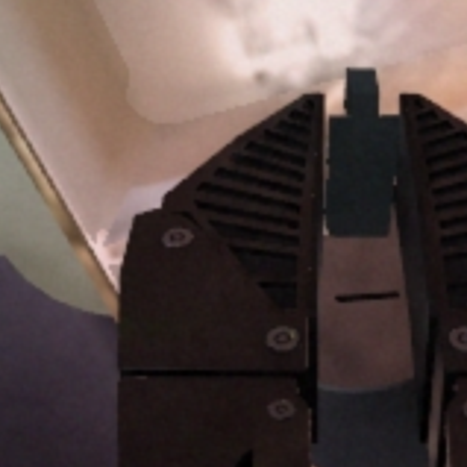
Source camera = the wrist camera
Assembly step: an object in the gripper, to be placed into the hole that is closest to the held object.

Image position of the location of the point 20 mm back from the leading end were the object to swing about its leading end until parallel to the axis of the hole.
(344, 162)
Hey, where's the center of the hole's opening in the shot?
(367, 297)
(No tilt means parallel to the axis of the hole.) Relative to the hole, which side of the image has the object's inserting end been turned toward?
Left
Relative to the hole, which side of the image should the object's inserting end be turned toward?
Right
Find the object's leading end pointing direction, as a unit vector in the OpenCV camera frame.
[-0.02, 0.85, 0.52]
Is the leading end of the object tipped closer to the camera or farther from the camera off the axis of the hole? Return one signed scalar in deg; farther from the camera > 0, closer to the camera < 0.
2
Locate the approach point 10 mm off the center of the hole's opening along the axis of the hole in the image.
(361, 263)
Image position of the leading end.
(357, 238)
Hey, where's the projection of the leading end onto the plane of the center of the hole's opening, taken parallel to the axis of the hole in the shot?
(367, 296)
